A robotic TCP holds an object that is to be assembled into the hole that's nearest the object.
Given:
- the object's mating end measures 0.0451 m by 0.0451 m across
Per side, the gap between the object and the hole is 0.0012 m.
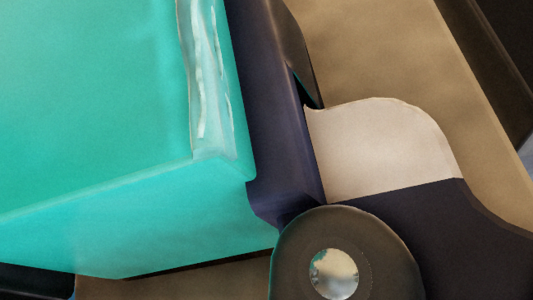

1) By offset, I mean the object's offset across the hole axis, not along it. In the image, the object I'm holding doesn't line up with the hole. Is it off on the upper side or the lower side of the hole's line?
lower

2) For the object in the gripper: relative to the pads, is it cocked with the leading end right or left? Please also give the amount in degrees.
left, 0.9 degrees
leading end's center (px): x=201, y=143
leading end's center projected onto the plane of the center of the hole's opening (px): x=217, y=156

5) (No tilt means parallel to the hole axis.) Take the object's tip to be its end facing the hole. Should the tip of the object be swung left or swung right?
It should be swung left.
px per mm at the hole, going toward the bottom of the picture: 4.2
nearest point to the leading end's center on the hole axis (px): x=191, y=137
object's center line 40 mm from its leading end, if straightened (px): x=83, y=50
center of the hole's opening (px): x=208, y=150

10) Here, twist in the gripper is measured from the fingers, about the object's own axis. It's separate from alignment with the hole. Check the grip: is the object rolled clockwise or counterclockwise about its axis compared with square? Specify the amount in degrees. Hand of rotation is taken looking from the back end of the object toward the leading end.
counterclockwise, 0.5 degrees
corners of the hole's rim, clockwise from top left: x=117, y=91, x=285, y=31, x=345, y=241, x=121, y=282
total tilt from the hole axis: 2.5 degrees
